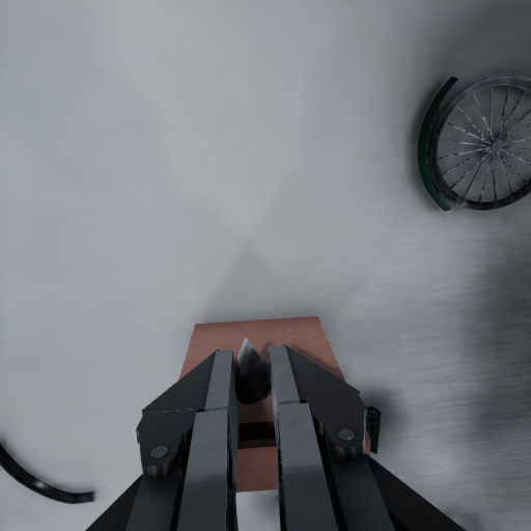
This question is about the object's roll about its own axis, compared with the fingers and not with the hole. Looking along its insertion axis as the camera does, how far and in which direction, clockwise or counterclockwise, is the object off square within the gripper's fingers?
It's 17° counterclockwise off square in the fingers.
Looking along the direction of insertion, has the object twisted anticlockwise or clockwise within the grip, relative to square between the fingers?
anticlockwise
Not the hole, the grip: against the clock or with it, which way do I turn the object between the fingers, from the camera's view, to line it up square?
with
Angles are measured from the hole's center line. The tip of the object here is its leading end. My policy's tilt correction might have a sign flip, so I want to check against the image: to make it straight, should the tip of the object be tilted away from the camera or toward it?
The tip should be tilted toward the camera.
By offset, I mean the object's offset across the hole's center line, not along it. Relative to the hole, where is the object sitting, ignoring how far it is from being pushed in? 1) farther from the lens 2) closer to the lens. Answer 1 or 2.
1
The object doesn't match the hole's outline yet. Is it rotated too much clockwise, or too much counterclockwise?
It's rotated too much counterclockwise.
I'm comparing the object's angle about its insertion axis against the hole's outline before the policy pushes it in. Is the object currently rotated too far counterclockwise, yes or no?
Yes.
